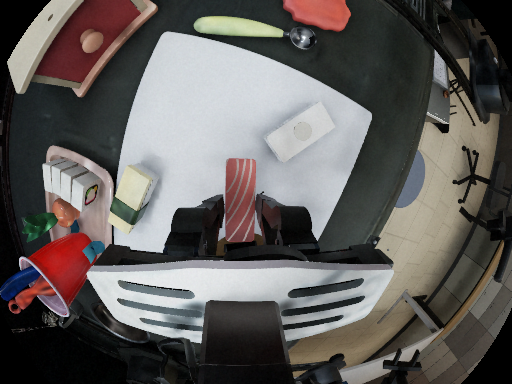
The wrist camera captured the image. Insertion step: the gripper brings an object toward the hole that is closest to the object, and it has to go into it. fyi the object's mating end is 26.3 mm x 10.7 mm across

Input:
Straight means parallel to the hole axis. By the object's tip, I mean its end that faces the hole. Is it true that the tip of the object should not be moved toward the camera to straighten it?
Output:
Yes
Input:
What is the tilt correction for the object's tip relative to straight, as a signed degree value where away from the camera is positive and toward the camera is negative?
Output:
+12°
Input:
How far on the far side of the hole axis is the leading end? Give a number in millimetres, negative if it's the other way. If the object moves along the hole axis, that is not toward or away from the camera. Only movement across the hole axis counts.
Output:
-0.6
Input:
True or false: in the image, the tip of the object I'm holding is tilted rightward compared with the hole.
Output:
False
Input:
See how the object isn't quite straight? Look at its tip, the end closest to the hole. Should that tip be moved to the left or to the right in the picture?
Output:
Right
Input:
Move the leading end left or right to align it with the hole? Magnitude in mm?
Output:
Left, 0.4 mm
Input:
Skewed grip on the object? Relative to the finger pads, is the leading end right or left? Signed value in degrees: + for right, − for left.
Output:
+1
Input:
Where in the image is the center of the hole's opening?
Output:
[240, 246]
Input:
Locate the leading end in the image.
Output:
[239, 239]
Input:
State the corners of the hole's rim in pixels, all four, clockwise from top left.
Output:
[225, 244], [254, 241], [255, 248], [225, 252]
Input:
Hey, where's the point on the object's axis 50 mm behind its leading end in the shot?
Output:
[240, 186]
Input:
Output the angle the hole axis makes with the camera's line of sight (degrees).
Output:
56°
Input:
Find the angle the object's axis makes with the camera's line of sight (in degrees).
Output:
70°
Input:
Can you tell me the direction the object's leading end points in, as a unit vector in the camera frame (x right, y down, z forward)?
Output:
[-0.03, 0.99, 0.10]
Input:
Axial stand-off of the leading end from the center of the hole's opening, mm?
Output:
7.9 mm
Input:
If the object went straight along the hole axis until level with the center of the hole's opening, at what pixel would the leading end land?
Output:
[240, 246]
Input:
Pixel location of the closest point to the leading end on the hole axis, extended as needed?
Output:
[239, 239]
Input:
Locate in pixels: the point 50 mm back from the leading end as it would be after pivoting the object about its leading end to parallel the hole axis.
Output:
[232, 189]
